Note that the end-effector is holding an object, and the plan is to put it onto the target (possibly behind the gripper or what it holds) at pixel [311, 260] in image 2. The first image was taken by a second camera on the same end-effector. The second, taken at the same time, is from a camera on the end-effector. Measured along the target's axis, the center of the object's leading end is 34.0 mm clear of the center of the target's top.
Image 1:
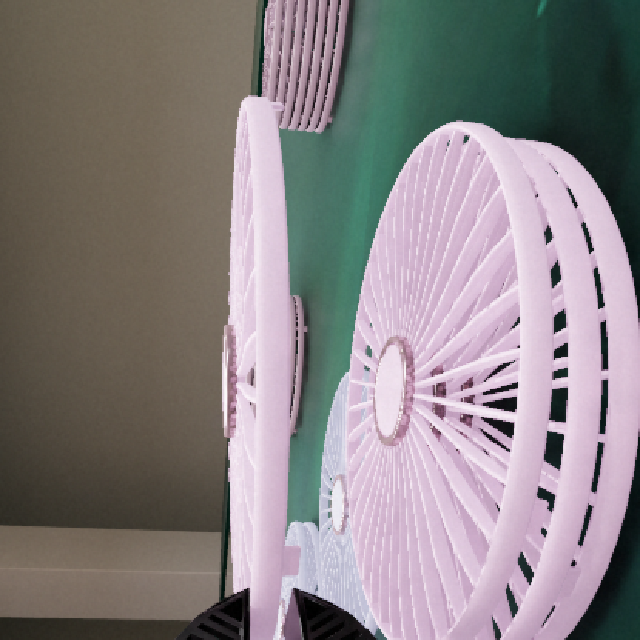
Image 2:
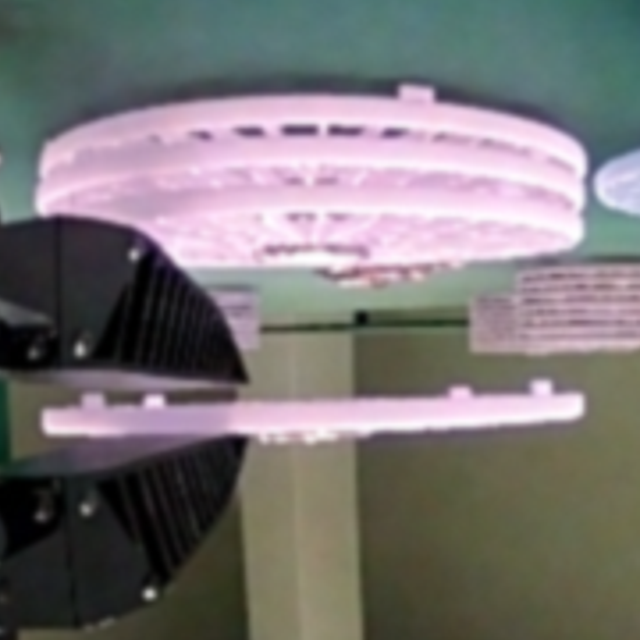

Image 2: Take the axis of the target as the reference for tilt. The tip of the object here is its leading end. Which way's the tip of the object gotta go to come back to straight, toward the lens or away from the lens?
Toward
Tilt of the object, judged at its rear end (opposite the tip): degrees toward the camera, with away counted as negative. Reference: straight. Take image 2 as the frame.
3°
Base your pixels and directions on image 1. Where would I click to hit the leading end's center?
(267, 381)
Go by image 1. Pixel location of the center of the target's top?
(386, 390)
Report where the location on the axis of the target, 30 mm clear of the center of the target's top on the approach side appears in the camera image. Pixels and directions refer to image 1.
(282, 384)
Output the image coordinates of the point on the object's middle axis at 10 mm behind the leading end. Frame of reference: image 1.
(231, 381)
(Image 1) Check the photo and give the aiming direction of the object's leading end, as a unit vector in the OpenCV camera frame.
[0.99, 0.00, 0.13]
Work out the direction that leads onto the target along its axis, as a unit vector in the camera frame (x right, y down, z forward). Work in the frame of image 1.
[0.99, 0.06, 0.12]
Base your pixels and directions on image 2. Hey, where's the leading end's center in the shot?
(312, 390)
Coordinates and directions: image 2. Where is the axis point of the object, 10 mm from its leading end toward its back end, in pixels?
(313, 428)
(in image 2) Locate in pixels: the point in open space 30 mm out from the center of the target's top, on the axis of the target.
(312, 374)
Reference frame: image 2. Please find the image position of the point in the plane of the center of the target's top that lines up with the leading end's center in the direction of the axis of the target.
(310, 260)
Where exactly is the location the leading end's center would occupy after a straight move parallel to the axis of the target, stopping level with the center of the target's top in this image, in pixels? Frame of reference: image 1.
(386, 389)
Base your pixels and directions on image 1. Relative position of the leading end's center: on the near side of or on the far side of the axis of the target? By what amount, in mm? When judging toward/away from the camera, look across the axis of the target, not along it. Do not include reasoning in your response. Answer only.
near side, 0.1 mm
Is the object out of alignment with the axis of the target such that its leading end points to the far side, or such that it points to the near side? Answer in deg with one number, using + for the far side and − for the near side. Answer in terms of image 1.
1
